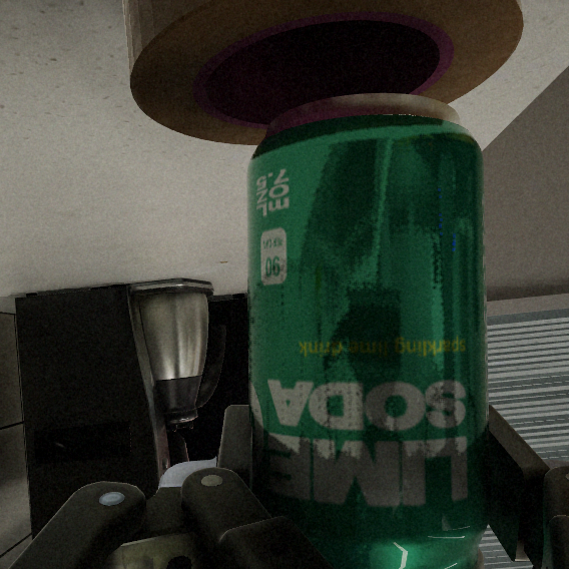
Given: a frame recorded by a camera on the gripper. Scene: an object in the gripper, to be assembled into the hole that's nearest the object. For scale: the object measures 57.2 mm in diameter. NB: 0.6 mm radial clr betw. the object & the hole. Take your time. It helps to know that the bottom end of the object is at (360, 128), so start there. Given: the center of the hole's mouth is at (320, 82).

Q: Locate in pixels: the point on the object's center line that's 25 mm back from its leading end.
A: (362, 228)
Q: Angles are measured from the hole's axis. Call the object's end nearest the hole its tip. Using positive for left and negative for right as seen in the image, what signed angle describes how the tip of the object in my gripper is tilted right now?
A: -5°
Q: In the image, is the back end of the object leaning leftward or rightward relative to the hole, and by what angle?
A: Leftward, 5°
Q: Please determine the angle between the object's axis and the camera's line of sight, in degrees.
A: 72
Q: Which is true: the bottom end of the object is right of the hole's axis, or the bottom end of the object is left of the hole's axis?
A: right
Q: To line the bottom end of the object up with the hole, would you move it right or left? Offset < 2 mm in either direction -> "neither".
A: left
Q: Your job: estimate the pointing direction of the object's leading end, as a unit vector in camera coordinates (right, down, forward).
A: [-0.01, -1.00, 0.02]
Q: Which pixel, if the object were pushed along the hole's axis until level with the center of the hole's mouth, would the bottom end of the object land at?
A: (354, 75)
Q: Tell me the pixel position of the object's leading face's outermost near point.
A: (359, 92)
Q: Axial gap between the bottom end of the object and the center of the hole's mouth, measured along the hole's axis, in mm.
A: 13 mm
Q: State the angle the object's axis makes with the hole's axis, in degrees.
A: 5
